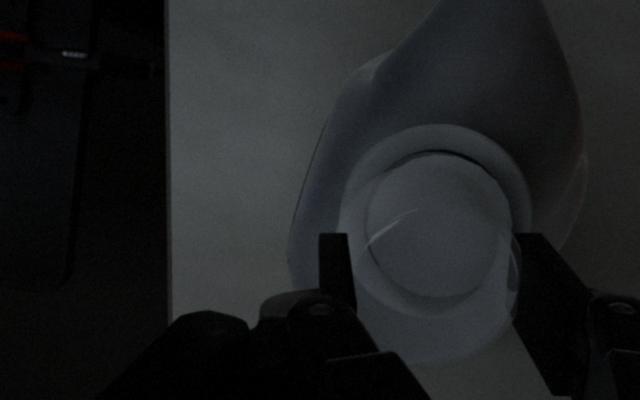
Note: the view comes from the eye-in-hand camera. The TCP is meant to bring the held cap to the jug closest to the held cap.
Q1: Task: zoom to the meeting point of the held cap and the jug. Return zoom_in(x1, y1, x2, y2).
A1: zoom_in(240, 70, 560, 390)
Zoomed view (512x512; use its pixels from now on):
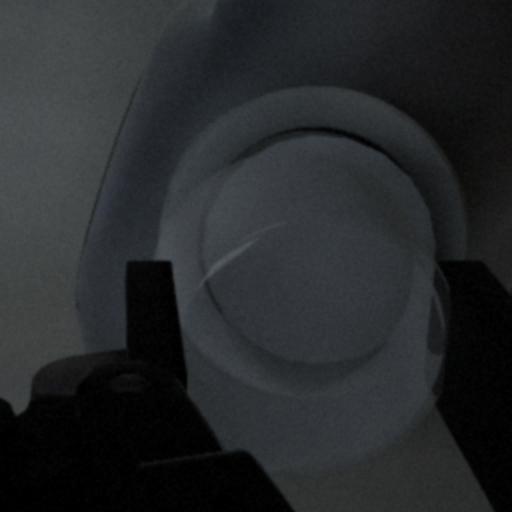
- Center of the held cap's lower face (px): (284, 280)
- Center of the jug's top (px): (318, 250)
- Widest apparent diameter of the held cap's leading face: 272 px
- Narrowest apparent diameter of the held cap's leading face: 244 px
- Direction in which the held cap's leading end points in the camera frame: [-0.02, -0.34, 0.94]

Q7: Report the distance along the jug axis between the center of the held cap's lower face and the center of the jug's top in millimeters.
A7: Hard to tell when looking along the axis: roughly 3 to 24 mm. A look from the side would settle it.
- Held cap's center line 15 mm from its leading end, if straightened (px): (289, 293)
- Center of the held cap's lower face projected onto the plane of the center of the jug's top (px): (282, 274)

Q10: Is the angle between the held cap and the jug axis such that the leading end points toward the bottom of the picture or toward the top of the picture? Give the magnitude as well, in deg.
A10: 16° up

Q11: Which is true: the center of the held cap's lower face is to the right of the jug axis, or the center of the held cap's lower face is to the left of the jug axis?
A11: Left

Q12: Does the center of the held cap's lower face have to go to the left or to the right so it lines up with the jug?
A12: Right

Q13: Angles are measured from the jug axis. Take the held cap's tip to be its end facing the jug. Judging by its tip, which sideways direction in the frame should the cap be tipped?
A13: Right

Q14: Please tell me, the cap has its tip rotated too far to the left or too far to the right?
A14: Too far to the left.

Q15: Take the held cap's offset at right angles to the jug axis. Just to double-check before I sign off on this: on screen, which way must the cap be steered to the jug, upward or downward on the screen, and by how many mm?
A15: Upward, 4.3 mm

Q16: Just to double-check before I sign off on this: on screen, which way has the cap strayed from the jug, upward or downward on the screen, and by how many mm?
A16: Downward, 4.3 mm
